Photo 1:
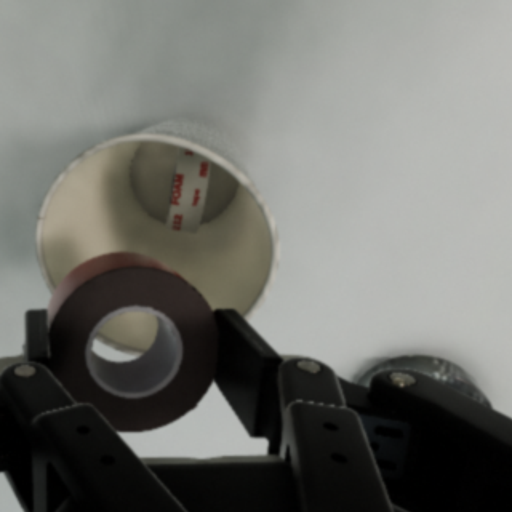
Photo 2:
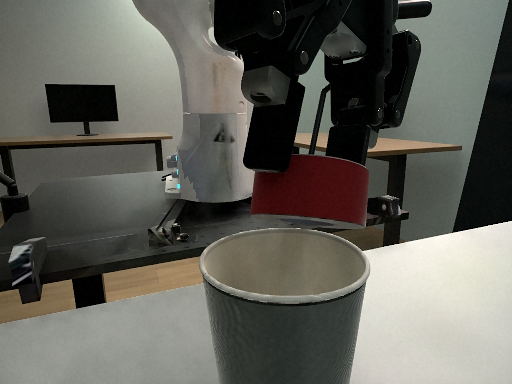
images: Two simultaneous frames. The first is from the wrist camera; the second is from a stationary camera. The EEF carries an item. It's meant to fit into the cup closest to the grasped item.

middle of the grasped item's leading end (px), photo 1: (121, 327)
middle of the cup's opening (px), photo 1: (148, 253)
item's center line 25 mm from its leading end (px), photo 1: (134, 352)
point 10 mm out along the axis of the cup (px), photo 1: (143, 263)
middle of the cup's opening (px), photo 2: (283, 256)
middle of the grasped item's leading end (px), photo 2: (306, 222)
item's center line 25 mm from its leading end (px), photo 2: (311, 169)
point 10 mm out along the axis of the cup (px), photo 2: (283, 238)
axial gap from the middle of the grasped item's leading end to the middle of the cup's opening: 24.2 mm
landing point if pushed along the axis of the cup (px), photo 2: (305, 270)
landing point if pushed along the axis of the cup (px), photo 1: (134, 298)
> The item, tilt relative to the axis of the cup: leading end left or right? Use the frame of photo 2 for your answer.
left
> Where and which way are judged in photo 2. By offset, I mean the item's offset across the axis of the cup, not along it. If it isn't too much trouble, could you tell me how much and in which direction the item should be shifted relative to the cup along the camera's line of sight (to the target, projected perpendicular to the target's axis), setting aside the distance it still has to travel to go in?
15.7 mm away from the camera
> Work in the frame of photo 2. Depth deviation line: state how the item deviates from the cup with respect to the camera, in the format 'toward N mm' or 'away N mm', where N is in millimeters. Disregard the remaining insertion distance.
toward 15.7 mm
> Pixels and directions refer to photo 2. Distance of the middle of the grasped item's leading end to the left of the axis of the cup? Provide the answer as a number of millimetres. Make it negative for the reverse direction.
-11.3
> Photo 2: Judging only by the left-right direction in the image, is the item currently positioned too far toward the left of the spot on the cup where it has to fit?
No
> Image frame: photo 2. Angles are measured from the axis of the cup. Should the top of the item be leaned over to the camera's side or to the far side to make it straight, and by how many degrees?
To the camera's side, 23 degrees.
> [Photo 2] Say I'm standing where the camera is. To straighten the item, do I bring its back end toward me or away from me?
Toward
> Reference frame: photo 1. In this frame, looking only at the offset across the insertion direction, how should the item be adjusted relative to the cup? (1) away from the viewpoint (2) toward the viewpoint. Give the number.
2
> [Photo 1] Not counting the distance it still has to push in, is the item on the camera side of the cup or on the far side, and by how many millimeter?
On the far side, 19.3 mm.
